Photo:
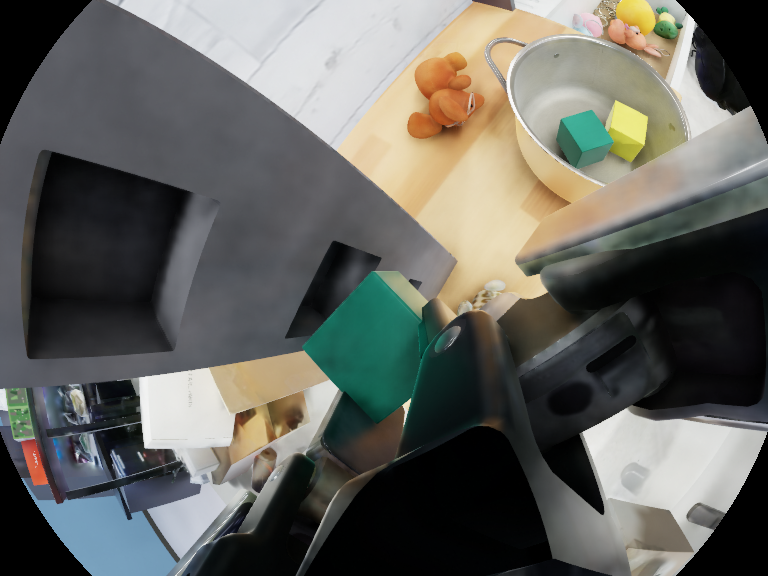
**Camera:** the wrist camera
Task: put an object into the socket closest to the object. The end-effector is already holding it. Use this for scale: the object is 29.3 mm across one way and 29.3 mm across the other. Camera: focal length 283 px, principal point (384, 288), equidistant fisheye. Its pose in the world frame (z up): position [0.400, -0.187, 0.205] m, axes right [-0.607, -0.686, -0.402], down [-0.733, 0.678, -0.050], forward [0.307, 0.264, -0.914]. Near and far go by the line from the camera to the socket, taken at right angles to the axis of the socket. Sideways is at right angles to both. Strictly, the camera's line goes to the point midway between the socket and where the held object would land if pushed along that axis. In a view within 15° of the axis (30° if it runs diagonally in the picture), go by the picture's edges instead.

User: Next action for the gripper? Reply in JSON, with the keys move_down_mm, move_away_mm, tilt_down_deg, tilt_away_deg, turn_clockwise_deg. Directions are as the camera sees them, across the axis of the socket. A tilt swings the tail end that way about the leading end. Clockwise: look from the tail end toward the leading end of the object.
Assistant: {"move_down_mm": 0.3, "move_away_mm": 0.2, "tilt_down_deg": -11, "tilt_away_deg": -15, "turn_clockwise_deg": 0}
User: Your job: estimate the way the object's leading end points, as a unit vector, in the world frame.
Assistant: [0.98, 0.02, 0.19]
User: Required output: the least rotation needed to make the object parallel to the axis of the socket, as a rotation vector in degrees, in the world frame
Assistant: [-3, 10, 15]
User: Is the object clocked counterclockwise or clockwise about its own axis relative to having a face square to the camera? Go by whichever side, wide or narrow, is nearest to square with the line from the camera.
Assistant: Counterclockwise
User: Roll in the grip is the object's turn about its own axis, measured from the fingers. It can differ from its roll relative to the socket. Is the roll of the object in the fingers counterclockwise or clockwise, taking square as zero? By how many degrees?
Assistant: Clockwise, 1°
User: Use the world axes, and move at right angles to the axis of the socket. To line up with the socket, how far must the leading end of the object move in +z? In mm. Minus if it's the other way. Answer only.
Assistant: -0.1
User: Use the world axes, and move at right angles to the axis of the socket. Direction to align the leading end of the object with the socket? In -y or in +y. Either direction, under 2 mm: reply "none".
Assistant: none
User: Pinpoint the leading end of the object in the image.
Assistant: (353, 304)
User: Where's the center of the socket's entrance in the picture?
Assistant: (337, 294)
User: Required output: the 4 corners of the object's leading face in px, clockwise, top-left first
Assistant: (372, 269), (397, 270), (341, 327), (300, 347)
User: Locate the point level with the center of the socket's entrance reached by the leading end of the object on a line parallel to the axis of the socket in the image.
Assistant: (338, 293)
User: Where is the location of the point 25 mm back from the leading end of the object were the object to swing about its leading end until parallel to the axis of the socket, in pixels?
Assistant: (422, 353)
